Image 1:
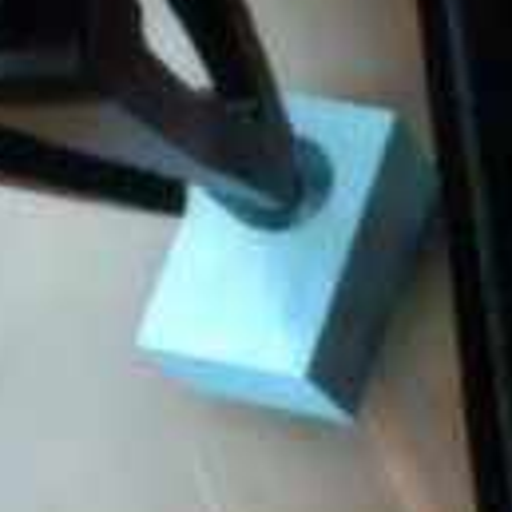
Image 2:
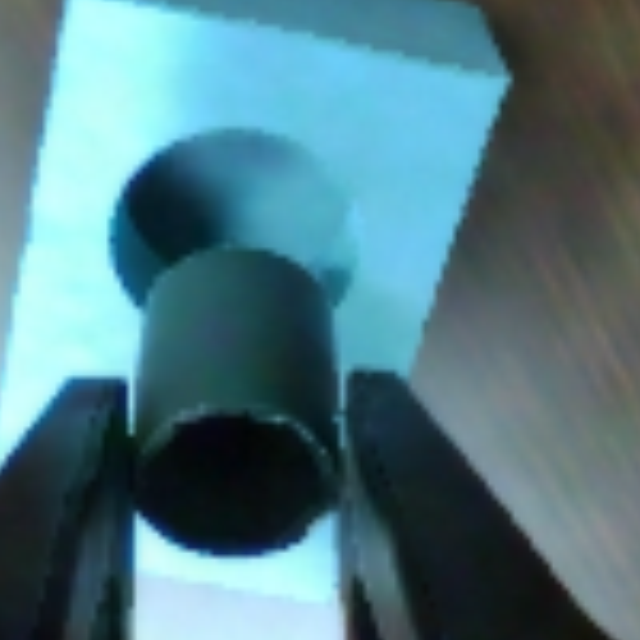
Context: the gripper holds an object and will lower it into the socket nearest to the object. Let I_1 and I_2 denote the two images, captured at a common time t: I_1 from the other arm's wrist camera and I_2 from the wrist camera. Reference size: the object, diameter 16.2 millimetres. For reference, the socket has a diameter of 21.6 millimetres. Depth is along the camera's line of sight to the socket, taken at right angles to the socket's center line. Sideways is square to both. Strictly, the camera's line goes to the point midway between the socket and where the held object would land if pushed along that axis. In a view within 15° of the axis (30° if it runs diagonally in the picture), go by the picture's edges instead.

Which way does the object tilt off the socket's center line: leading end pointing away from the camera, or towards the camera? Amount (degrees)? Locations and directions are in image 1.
away, 4 deg

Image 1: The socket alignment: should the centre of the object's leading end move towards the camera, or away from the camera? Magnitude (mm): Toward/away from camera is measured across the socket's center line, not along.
away, 4.0 mm

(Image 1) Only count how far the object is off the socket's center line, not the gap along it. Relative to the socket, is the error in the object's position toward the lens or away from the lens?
Toward the lens

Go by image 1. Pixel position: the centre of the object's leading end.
(266, 190)

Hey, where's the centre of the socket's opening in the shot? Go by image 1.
(281, 182)

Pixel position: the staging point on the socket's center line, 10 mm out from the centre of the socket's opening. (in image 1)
(249, 145)

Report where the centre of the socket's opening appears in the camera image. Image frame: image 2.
(235, 244)

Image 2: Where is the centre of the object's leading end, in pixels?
(238, 320)

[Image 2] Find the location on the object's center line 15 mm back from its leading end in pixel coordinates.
(236, 445)

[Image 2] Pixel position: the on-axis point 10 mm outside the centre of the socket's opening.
(233, 306)

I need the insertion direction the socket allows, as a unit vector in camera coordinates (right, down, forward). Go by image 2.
[0.00, -0.45, 0.89]

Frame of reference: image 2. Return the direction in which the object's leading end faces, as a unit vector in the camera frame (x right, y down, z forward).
[0.00, -0.54, 0.84]

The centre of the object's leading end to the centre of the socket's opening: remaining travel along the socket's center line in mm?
4.2 mm

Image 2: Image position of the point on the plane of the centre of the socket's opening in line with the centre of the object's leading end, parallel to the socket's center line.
(239, 294)

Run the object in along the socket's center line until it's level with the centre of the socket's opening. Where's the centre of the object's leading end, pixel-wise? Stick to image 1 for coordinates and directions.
(279, 205)

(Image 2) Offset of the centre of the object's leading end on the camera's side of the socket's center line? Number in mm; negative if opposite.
-5.0

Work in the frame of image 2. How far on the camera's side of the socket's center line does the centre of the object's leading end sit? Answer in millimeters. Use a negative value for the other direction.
-5.0
